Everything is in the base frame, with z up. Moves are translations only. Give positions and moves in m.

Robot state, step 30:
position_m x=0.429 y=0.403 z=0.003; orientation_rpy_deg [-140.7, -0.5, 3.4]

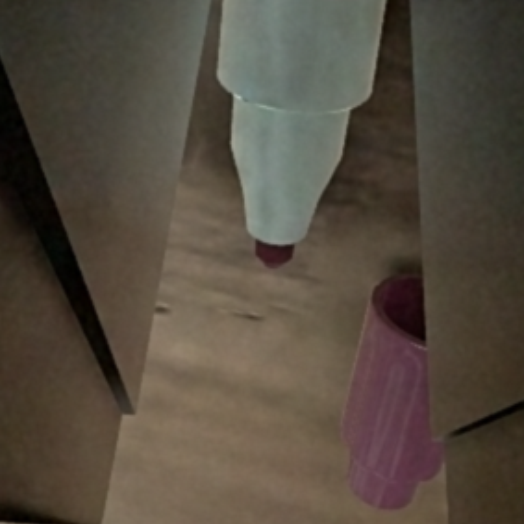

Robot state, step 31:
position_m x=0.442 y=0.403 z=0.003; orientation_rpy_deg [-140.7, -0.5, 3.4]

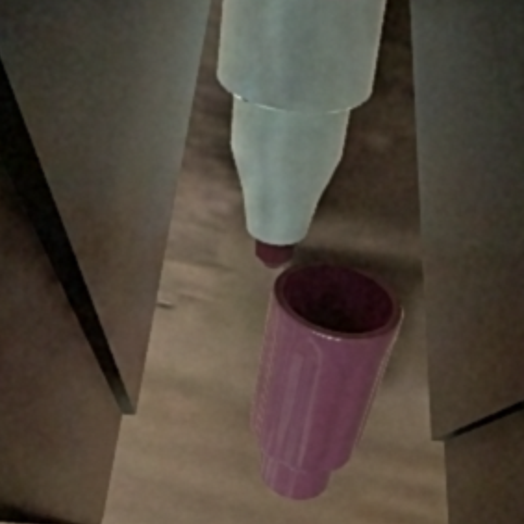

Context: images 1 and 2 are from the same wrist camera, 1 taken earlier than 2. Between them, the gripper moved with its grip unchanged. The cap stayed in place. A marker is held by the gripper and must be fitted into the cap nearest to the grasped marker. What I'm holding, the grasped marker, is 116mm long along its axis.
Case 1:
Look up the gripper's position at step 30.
x=0.429 y=0.403 z=0.003
